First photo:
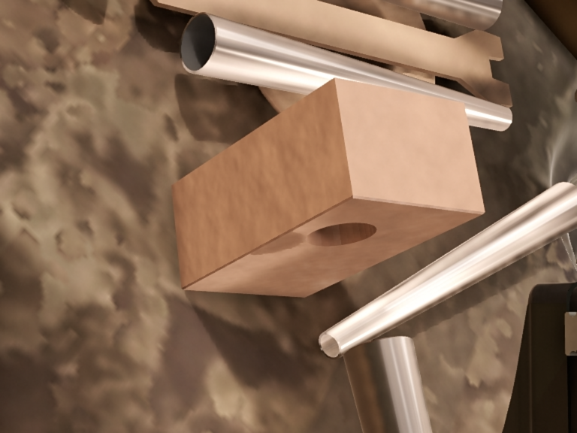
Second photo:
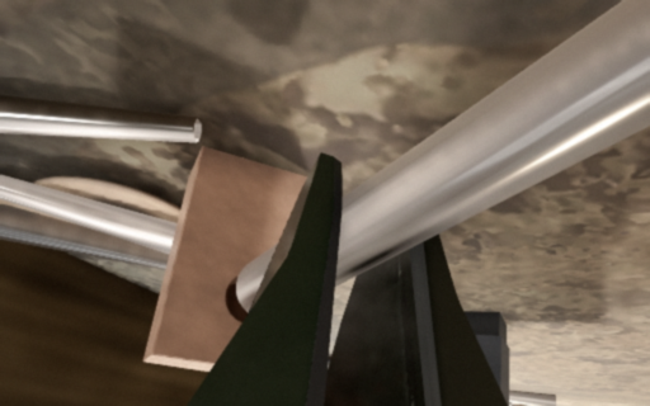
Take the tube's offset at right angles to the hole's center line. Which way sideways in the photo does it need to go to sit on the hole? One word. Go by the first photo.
left
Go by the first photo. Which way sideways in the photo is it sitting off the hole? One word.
right
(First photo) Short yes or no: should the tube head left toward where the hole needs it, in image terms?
Yes
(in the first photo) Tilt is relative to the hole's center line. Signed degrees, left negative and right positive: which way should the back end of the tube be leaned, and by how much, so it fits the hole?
-4°
